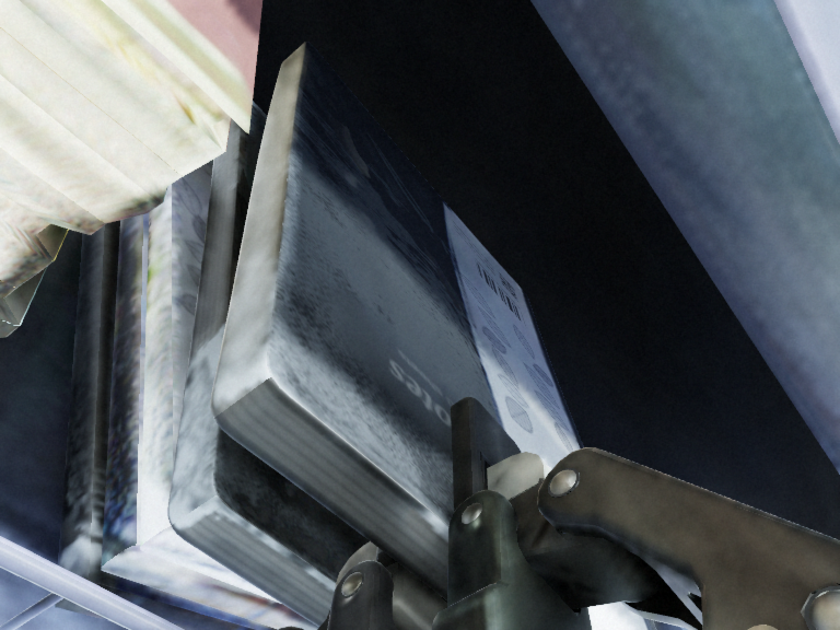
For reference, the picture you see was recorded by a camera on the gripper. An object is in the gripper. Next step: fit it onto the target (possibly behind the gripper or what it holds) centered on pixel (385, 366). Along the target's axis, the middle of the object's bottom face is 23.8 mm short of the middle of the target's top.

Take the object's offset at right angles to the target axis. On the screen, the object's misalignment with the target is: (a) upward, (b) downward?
(b) downward
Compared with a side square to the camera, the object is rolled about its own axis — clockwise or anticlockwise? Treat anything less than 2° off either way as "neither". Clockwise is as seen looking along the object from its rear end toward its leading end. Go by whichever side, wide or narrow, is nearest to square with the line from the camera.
anticlockwise
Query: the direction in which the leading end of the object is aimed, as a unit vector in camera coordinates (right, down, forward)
[-0.79, 0.56, 0.27]
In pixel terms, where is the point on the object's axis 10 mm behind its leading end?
(452, 322)
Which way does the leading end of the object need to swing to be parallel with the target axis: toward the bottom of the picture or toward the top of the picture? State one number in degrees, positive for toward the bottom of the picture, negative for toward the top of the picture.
0
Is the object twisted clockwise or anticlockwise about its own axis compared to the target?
clockwise
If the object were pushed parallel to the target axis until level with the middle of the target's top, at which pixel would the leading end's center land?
(365, 382)
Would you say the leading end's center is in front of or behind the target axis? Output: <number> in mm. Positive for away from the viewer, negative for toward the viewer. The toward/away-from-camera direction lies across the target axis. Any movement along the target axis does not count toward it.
-23.8
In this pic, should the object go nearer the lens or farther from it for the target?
Farther
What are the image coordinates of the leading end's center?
(425, 341)
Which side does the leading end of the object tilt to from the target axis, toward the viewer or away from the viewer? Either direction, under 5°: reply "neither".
neither
